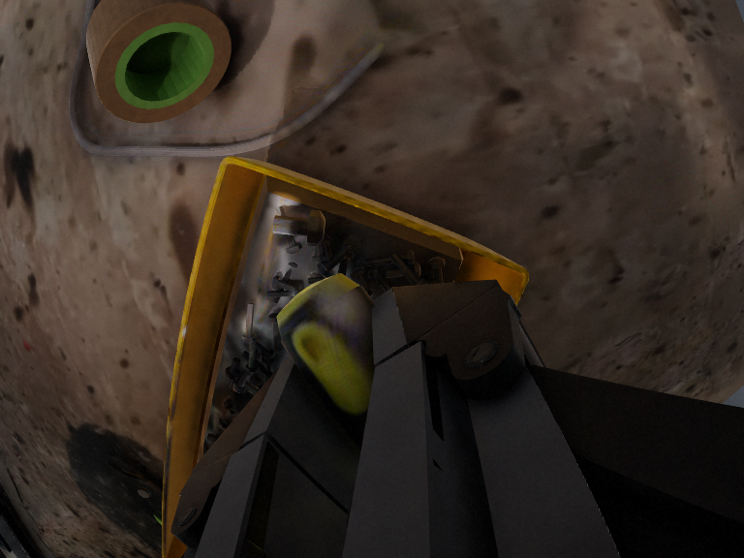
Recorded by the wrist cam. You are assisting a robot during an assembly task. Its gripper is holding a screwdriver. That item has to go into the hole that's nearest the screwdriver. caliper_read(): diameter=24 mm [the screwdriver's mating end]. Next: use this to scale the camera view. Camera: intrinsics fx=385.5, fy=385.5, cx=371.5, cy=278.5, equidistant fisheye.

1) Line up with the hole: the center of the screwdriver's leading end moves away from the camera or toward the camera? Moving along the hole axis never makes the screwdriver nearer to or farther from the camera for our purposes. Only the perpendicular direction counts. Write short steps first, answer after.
Leading end at (305, 290), hole at (165, 68)
Gap along the axis ≈ 80.4 mm
Pushed straight in, it lands at (190, 88)
Its miss has a component of 30.0 px away from the camera
Scale that way ≈ 2.27 px/mm
Offset = 30.0 / 2.27 = 13.2 mm
=> toward

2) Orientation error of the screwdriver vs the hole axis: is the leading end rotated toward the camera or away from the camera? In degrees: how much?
toward, 7°
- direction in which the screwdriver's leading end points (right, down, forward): [-0.57, -0.82, 0.06]
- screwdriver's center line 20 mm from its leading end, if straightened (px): (350, 361)
